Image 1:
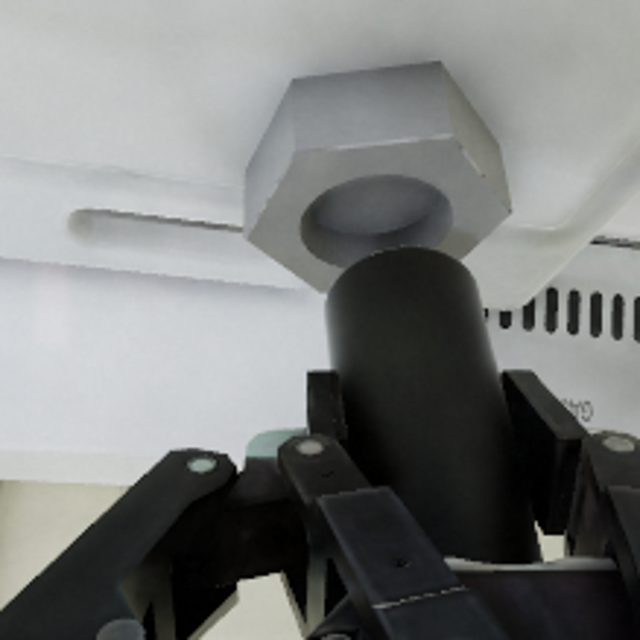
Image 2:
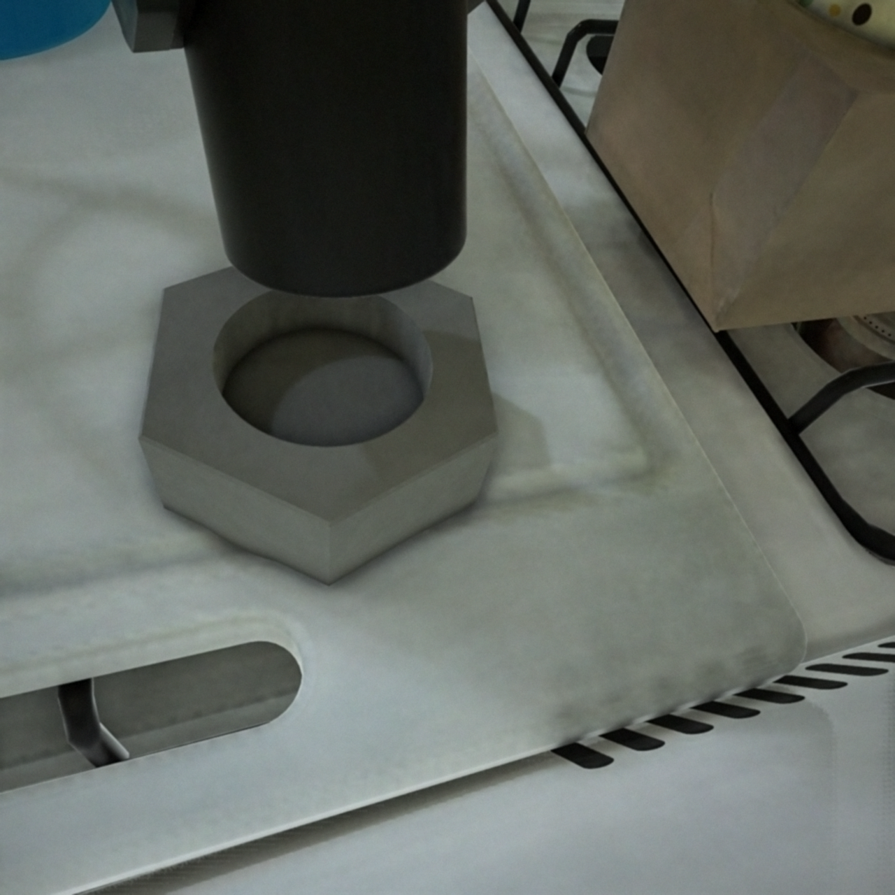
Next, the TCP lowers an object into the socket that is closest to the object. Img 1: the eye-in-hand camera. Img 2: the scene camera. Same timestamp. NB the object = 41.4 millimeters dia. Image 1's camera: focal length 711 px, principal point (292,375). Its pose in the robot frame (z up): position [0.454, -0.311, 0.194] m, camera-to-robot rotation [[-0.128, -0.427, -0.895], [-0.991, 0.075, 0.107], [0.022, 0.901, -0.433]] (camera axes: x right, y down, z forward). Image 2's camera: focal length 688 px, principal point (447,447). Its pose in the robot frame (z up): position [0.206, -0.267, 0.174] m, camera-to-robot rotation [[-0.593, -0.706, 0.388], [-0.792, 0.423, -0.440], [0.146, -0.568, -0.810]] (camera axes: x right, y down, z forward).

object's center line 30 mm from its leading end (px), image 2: (327,48)
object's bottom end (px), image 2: (347,244)
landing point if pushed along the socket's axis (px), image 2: (344,348)
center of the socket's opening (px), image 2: (325,357)
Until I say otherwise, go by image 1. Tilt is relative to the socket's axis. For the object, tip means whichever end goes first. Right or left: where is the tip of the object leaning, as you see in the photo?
left
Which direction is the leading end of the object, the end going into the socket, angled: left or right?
left
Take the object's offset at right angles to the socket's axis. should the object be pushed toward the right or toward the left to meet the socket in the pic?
toward the left
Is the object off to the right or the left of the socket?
It's off to the right.
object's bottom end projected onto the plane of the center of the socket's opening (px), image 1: (392,225)
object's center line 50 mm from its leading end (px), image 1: (425,457)
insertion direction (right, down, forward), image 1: [-0.02, -0.90, 0.43]
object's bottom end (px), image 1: (400,304)
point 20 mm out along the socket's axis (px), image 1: (381,286)
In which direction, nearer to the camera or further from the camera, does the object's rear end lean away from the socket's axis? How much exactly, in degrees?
nearer, 15.7°
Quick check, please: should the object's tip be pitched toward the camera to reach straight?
Yes
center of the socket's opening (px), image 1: (375,227)
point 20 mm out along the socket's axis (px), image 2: (325,281)
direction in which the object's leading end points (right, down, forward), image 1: [-0.01, -0.75, 0.66]
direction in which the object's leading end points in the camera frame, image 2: [0.00, 0.75, 0.66]
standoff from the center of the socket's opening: 26.3 mm
